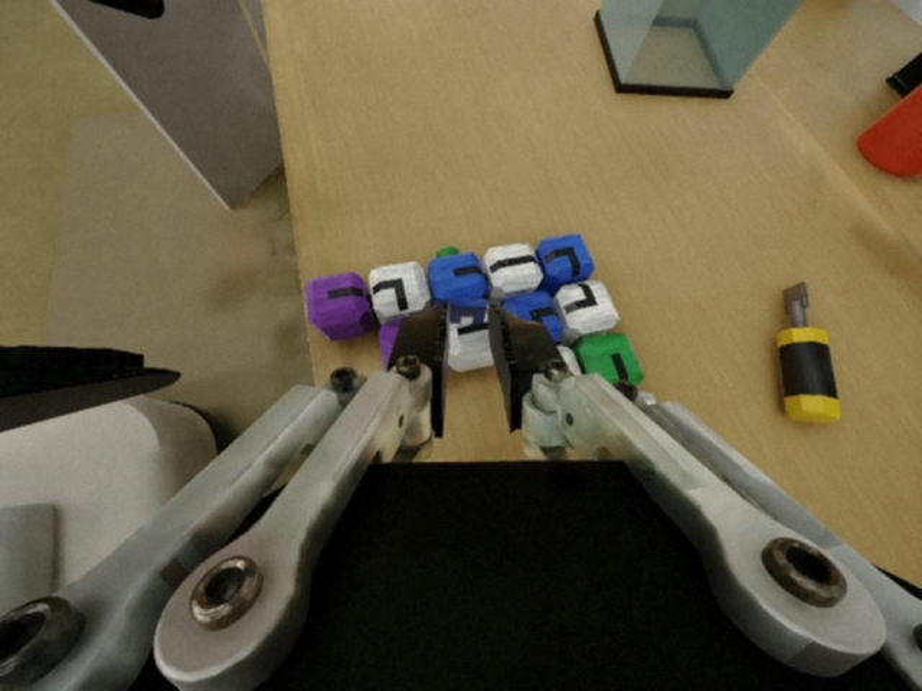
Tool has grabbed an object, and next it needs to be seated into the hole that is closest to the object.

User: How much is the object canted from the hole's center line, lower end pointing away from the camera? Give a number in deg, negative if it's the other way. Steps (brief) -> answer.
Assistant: Lower end at x=466, y=322
20 mm back along its center line: x=467, y=305
If it were straight, that would be at x=470, y=303
The difference has a component of 2.2 px nearer to the camera
At about 2.16 px/mm, that's 2.2 / 2.16 = 1.0 mm
Its tail end leans asin(1.0 / 20) = 3° that way, so its lower end points further from the camera
So: 3
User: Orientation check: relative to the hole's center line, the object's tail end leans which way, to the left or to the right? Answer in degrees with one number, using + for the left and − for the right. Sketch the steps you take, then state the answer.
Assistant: Lower end at x=466, y=322
20 mm back along its center line: x=467, y=305
If it were straight, that would be at x=470, y=303
The difference has a component of 2.5 px to the left
At about 2.41 px/mm, that's 2.5 / 2.41 = 1.0 mm
Its tail end leans asin(1.0 / 20) = 3° that way, so its lower end points to the right
So: 3
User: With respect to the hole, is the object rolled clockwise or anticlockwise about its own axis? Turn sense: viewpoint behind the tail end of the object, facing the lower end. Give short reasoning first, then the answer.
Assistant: Across its lower end, its midline runs from x=450, y=322 to x=482, y=322
Matched to the hole, that would run from x=451, y=326 to x=481, y=319
So it's rolled about 14° clockwise
So: clockwise
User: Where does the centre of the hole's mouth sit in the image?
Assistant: x=474, y=327
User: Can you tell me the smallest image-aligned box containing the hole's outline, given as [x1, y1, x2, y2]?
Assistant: [457, 321, 491, 334]
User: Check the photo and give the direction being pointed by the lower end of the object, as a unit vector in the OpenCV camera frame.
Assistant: [-0.01, 0.30, 0.95]
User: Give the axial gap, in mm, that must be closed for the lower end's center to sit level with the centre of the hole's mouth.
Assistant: 5.1 mm
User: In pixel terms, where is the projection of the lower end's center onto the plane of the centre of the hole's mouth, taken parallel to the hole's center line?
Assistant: x=465, y=327
